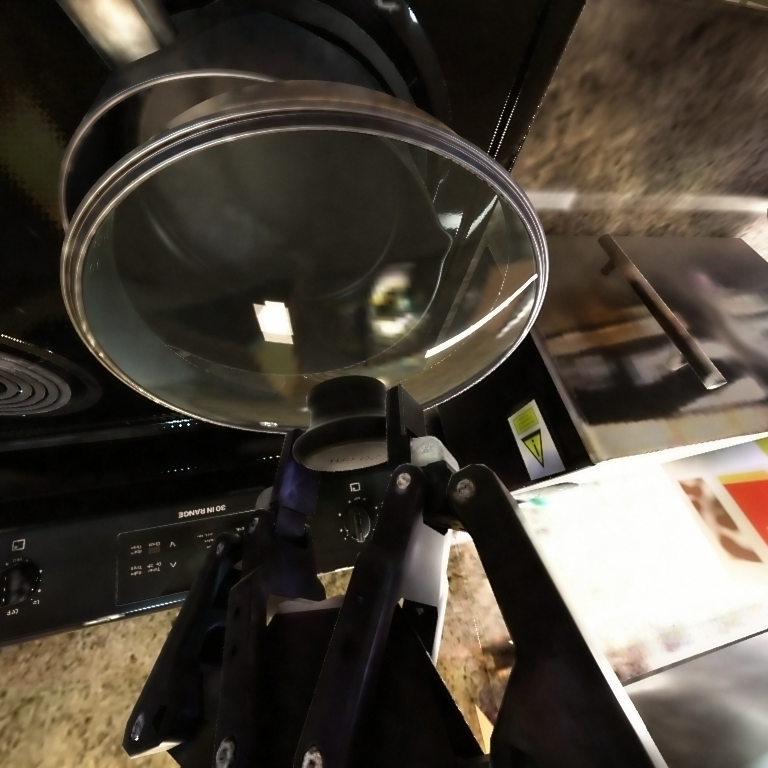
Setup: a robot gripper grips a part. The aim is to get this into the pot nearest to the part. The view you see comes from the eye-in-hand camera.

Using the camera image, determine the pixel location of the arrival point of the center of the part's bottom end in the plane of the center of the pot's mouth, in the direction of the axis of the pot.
(332, 278)
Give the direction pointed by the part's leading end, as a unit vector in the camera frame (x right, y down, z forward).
[-0.17, -0.87, 0.47]
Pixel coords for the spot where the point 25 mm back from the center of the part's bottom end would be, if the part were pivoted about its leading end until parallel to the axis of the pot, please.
(342, 352)
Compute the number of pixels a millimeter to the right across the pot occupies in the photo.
1.6
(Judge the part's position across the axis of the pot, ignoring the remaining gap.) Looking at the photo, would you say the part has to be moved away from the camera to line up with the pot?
Yes
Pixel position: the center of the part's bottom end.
(337, 317)
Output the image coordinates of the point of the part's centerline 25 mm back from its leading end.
(342, 352)
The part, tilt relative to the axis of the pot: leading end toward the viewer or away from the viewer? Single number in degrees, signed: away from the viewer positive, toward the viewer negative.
0.6
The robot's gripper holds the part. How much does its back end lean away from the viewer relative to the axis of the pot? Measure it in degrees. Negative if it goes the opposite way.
-0.6
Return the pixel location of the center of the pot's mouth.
(290, 294)
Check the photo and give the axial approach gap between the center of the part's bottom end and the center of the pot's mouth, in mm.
32.8 mm
